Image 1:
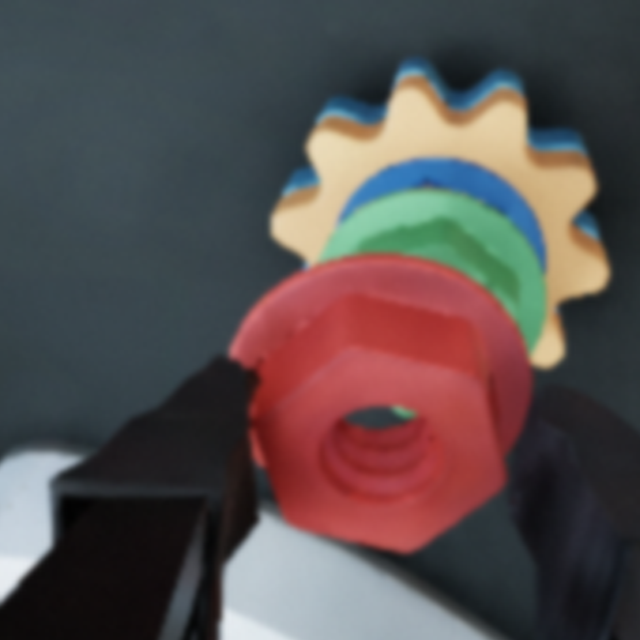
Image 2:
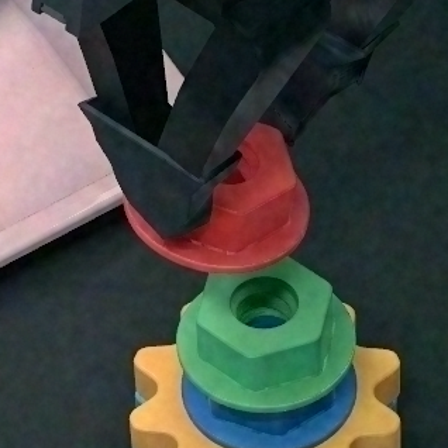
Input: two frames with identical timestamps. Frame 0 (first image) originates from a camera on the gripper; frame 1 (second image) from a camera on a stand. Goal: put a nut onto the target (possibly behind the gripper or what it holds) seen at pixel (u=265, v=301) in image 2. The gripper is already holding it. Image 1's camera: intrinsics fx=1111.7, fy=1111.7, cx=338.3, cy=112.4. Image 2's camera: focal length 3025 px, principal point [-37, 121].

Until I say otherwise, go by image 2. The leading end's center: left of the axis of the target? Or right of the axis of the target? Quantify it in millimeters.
9 mm left

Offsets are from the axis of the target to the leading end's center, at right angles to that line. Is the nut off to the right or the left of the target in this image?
The left

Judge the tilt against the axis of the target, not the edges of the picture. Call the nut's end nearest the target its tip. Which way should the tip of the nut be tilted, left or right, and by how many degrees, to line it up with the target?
Right, 10 degrees

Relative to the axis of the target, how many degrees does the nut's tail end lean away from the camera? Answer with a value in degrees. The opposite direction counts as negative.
2

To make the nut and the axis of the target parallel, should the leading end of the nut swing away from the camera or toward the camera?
away

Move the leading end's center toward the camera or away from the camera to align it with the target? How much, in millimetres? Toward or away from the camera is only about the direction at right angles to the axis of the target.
1 mm toward

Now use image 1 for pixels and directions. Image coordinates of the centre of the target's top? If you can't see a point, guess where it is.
[425, 335]

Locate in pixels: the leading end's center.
[378, 381]

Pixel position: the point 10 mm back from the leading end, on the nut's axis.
[380, 440]

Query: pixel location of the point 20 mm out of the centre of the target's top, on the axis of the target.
[417, 412]

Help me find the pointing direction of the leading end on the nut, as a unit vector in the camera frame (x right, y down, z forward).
[0.01, -0.40, 0.92]

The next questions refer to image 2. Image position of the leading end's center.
[215, 206]

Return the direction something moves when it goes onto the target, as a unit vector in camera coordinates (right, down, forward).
[0.09, 0.70, 0.71]

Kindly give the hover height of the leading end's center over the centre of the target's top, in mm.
26

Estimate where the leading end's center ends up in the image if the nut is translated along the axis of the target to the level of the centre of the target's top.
[219, 300]

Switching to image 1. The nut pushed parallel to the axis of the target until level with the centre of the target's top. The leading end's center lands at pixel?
[395, 284]

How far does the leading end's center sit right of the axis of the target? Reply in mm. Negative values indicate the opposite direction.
-5

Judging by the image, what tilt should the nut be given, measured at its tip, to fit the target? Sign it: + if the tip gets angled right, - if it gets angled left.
7°

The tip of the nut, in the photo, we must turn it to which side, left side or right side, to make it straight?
right
